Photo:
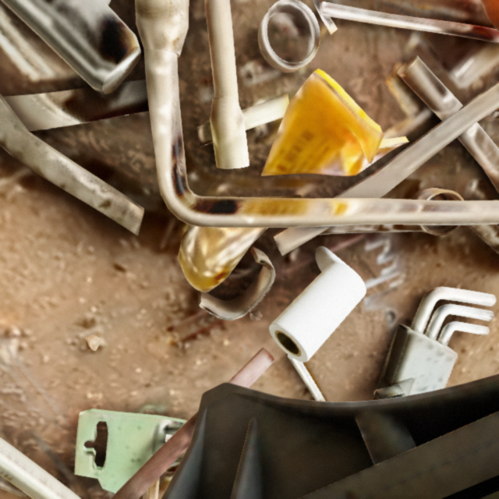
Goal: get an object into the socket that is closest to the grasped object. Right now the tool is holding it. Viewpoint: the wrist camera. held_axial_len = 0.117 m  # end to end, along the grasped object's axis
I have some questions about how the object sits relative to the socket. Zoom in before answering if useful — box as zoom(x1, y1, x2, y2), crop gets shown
zoom(220, 300, 320, 400)
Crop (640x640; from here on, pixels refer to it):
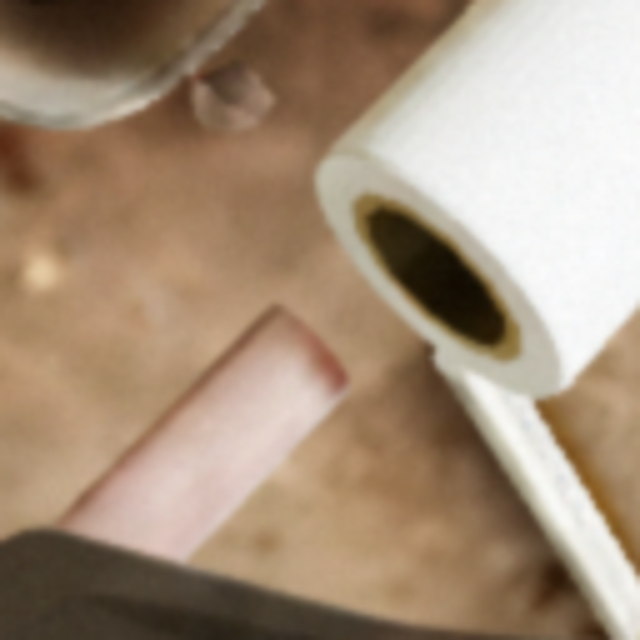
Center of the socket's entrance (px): (435,277)
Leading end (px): (309,346)
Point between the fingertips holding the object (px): (14,616)
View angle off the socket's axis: 70.1 degrees
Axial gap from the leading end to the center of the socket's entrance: 10 mm
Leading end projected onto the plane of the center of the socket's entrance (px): (404,245)
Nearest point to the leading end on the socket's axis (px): (341,379)
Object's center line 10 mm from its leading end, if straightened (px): (210,451)
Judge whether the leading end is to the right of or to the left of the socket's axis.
Left
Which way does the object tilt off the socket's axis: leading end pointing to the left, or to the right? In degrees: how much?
Right, 1.4 degrees
